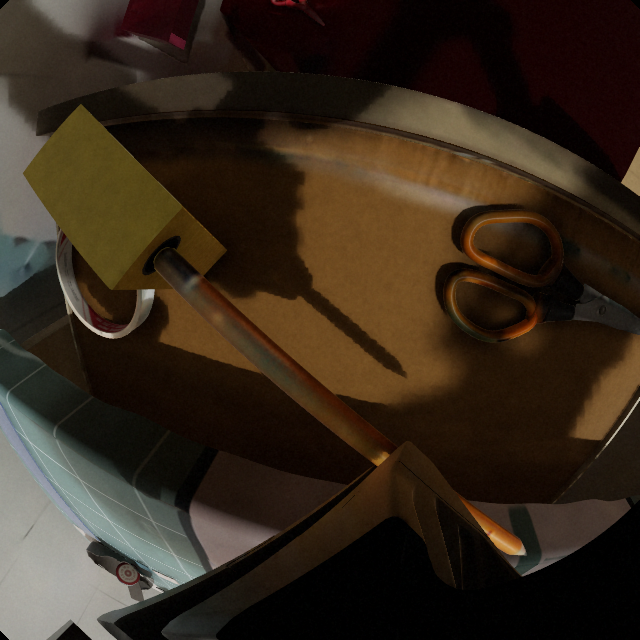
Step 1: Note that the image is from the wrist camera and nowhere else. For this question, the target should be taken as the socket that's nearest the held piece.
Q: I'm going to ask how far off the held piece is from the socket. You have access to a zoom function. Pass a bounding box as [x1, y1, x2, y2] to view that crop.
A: [110, 200, 260, 350]
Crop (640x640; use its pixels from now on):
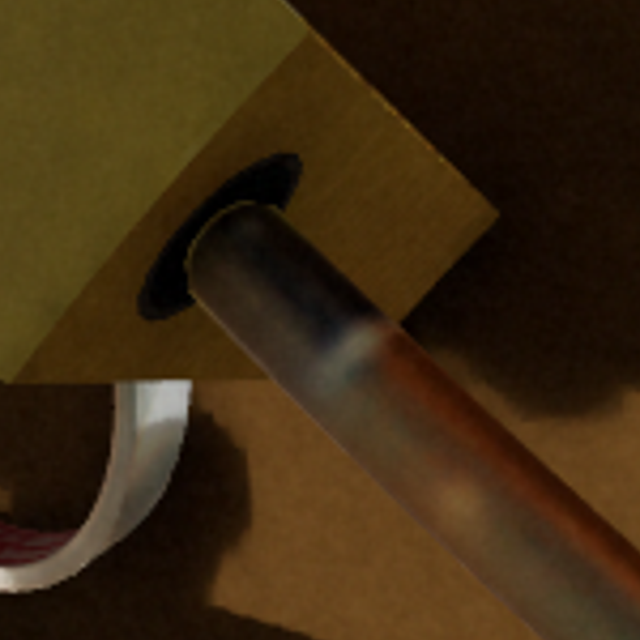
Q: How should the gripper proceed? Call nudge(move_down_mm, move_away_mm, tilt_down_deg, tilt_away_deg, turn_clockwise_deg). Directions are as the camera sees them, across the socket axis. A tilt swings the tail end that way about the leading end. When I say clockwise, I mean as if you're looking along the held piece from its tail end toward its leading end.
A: nudge(0.0, 4.8, 1, 9, 0)
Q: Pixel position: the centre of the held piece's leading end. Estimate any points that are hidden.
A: x=218, y=236
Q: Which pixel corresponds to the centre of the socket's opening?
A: x=220, y=237
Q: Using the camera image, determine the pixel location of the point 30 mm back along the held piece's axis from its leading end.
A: x=558, y=564
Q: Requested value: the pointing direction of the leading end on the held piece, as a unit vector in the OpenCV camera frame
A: [-0.75, -0.67, -0.04]
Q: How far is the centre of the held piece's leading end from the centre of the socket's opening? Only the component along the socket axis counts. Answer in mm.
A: 1.5 mm
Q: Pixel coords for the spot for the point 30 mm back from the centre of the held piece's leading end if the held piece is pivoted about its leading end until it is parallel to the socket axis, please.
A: x=557, y=571
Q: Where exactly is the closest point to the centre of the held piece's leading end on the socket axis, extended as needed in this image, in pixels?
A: x=235, y=252
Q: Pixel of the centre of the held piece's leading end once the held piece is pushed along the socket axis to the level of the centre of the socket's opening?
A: x=204, y=221
